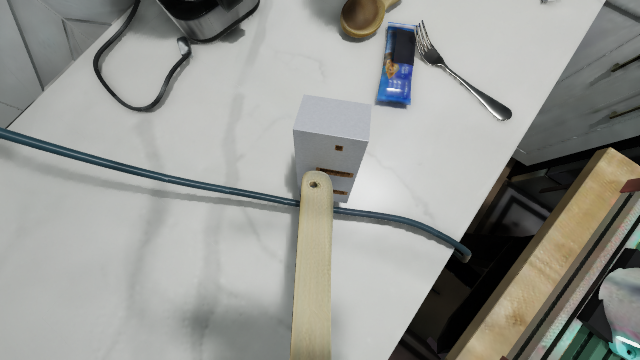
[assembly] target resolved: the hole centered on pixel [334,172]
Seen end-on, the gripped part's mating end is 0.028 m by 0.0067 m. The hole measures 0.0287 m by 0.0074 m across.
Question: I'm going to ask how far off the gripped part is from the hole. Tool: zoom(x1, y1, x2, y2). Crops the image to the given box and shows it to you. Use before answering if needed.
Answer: zoom(270, 140, 400, 270)
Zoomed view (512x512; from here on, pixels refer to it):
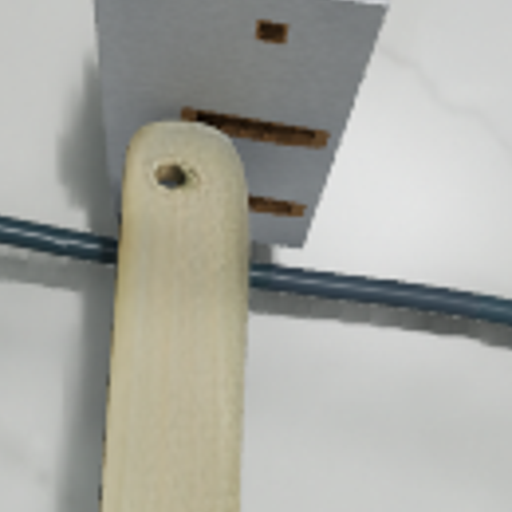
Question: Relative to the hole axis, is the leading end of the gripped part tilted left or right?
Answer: left
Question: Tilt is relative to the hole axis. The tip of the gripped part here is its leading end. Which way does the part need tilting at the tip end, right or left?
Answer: Right
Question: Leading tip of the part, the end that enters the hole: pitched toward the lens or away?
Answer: Away
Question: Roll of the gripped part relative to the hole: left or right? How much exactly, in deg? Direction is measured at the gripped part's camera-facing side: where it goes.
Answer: right, 4.9°
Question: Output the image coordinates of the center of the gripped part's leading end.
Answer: (184,128)
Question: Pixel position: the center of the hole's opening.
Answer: (253,129)
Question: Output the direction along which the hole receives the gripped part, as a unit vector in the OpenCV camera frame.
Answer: [0.17, -0.84, 0.52]
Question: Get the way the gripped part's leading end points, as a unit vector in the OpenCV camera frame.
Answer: [0.00, -0.74, 0.67]
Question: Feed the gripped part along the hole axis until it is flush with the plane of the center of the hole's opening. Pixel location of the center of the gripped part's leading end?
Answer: (185,120)
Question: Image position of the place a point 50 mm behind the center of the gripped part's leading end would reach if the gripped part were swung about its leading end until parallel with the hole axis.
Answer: (141,324)
